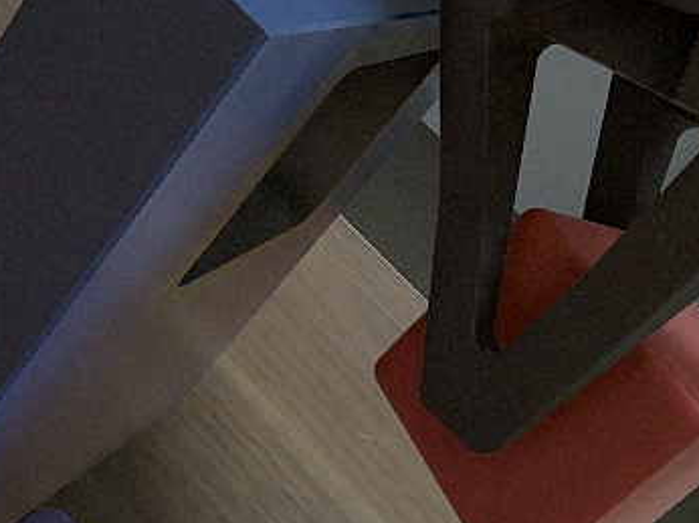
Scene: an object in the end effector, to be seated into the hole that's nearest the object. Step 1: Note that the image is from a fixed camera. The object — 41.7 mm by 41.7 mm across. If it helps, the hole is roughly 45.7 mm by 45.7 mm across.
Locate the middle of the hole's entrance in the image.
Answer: (323, 159)
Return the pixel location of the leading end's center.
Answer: (505, 293)
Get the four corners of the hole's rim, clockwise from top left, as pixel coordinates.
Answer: (347, 69), (452, 45), (305, 221), (170, 292)
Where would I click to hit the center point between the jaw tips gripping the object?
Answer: (520, 425)
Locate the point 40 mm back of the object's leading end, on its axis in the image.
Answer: (648, 489)
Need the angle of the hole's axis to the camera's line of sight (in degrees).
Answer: 78 deg
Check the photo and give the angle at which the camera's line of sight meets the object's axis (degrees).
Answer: 69 deg
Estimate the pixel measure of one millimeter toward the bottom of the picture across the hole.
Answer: 6.1
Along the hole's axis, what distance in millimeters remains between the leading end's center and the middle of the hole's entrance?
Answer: 37 mm
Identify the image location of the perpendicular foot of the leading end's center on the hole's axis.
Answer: (485, 318)
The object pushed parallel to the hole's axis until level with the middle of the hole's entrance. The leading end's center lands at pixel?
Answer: (359, 152)
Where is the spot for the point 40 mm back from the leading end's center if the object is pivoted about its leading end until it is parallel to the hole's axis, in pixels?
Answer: (675, 459)
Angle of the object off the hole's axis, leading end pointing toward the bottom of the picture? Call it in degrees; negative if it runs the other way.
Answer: -10
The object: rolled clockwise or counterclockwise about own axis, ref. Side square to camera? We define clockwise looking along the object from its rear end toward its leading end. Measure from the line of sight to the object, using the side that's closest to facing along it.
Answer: counterclockwise
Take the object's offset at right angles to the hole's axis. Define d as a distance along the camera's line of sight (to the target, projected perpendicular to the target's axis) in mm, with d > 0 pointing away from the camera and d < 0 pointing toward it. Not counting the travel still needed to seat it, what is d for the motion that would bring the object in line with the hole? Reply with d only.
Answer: -20
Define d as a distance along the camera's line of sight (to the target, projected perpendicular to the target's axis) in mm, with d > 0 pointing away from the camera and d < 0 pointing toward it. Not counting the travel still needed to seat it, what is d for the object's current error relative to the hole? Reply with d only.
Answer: 20
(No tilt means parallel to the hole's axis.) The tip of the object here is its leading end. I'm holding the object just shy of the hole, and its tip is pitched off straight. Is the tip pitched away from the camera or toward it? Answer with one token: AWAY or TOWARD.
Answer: AWAY
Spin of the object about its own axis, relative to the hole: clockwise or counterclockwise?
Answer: clockwise
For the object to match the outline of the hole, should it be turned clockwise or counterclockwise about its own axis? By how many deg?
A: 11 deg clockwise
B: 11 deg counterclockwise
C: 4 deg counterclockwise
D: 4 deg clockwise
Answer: C
